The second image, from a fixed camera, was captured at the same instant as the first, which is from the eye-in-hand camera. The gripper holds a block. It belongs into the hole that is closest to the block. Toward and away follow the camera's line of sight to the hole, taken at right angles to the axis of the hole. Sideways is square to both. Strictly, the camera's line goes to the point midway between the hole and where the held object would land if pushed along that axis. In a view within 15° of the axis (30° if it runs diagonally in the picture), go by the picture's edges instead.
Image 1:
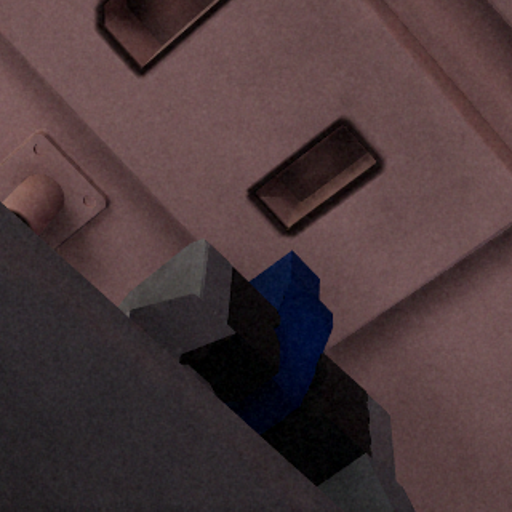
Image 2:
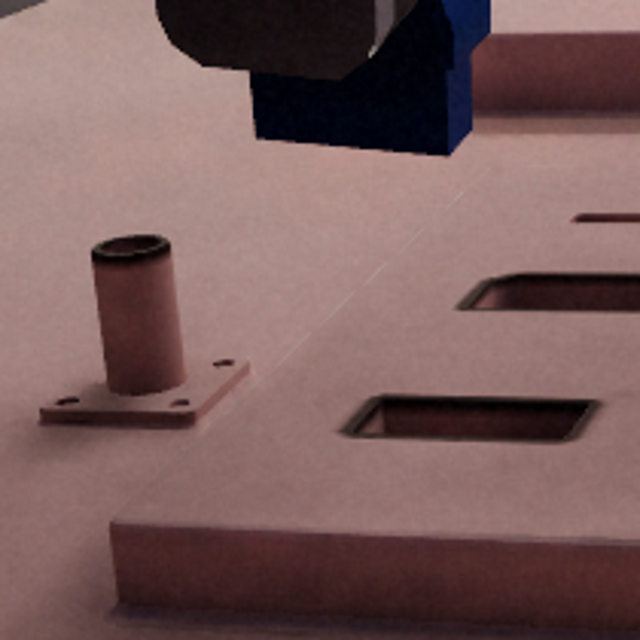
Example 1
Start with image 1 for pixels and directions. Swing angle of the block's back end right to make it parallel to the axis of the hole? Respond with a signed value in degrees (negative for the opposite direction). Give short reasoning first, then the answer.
Leading end at (260, 297)
20 mm back along its center line: (252, 379)
If it were straight, that would be at (226, 370)
The difference has a component of 27.4 px right
At about 7.49 px/mm, that's 27.4 / 7.49 = 3.7 mm
Its back end leans asin(3.7 / 20) = 11° that way, so its leading end points left
=> -11
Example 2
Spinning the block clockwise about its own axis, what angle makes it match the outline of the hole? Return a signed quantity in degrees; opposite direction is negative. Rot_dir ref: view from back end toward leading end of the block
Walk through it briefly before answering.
Across its leading end, its midline runs from (246, 283) to (275, 311)
Matched to the hole, that would run from (245, 283) to (275, 311)
So it's rolled about 2° clockwise
=> -2
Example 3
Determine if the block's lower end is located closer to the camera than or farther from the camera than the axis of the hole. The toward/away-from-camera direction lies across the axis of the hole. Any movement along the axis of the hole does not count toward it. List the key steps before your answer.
Image 1: leading end at (260, 297), hole at (314, 178)
Image 2: leading end at (364, 134), hole at (470, 417)
Let g be the gap along the axis, d the offset away from image 1's camera, and s the offset to the right in image 1
s ≈ 0.3 mm
In image 1 it looks 19.0 mm out along the axis: 0.46 g + 0.89 d = 19.0
In image 2 it looks 25.3 mm out along the axis: 0.94 g - 0.04 d - 0.35 s = 25.3
Solving: g = 27.3 mm, d = 7.2 mm
=> farther
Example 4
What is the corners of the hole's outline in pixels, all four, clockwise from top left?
(252, 193), (342, 124), (378, 163), (287, 231)
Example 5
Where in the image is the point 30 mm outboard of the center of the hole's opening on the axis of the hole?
(273, 266)
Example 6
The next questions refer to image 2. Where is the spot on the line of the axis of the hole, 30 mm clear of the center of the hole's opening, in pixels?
(444, 96)
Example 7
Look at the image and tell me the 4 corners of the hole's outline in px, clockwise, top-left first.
(380, 398), (588, 403), (566, 438), (350, 432)
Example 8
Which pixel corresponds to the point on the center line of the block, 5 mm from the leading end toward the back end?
(361, 80)
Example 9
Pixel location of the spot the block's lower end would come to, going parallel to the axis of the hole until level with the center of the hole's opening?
(391, 429)
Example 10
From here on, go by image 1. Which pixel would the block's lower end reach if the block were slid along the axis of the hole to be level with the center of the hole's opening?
(299, 215)
